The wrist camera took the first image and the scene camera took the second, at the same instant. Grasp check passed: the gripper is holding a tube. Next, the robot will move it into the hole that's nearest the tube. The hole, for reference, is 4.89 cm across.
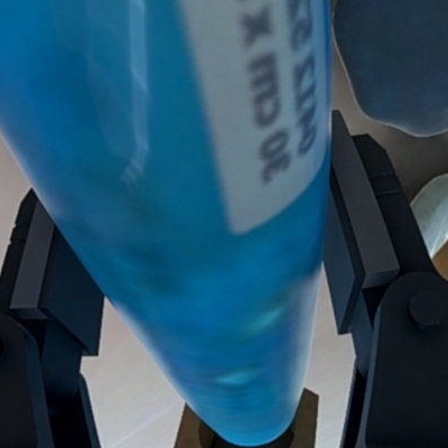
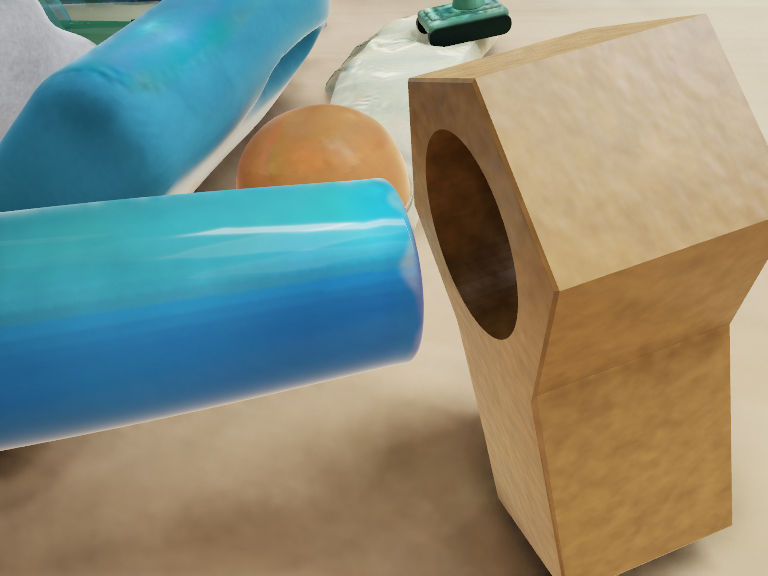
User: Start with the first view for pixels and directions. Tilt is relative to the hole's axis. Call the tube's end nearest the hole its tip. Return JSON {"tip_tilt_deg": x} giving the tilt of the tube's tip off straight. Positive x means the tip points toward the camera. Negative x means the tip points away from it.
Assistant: {"tip_tilt_deg": -10}
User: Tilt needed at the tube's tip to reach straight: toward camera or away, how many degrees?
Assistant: Toward, 10°
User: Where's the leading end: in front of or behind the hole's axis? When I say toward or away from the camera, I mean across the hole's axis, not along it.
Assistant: Behind
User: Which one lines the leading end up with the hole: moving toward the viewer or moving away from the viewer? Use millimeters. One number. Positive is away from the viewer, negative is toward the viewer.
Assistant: -5.3
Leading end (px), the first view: (251, 403)
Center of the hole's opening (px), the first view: (246, 427)
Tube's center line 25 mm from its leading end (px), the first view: (247, 389)
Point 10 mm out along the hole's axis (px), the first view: (244, 420)
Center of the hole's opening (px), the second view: (466, 236)
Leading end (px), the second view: (394, 270)
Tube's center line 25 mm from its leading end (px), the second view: (288, 287)
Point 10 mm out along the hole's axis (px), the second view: (425, 250)
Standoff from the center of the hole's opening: 16.7 mm
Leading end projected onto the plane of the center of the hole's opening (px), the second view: (460, 249)
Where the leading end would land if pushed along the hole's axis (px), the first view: (254, 415)
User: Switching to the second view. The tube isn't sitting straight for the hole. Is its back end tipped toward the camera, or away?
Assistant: Toward
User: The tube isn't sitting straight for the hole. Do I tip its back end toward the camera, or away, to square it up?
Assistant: Away
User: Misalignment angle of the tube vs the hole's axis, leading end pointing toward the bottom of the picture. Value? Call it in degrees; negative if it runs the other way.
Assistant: +9
